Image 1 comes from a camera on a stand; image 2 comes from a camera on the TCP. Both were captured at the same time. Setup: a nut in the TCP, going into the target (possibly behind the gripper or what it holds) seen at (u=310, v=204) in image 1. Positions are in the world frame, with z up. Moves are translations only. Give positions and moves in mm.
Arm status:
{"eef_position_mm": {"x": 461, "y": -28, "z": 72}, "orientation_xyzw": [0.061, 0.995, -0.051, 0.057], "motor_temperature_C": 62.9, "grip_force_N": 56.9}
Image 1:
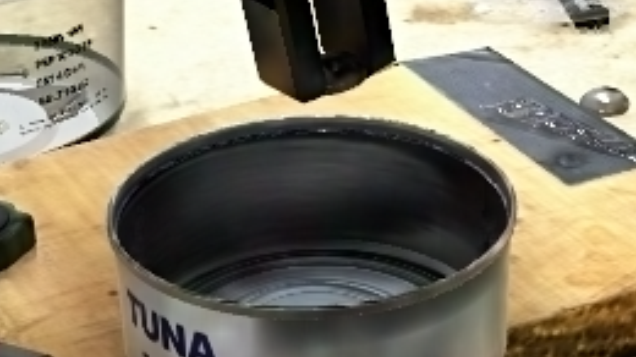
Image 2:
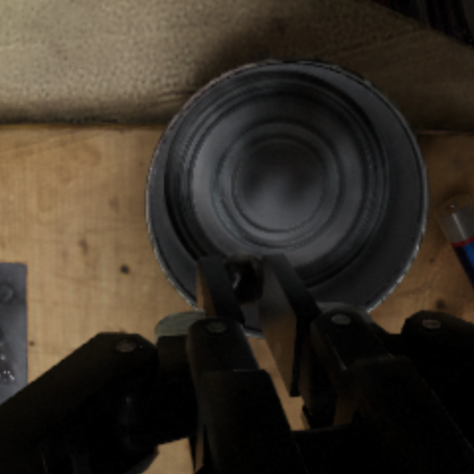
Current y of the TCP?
-28 mm

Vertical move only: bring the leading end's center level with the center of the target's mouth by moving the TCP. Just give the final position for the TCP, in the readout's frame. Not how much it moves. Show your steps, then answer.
Now at {"x": 461, "y": -28, "z": 72}
Move by {"x": 0, "y": 0, "z": -18}
x: 461 + 0 = 461
y: -28 + 0 = -28
z: 72 - 18 = 54
Answer: {"x": 461, "y": -28, "z": 54}

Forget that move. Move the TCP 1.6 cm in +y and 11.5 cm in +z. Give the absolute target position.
{"x": 461, "y": -12, "z": 187}

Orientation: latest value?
[0.061, 0.995, -0.051, 0.057]
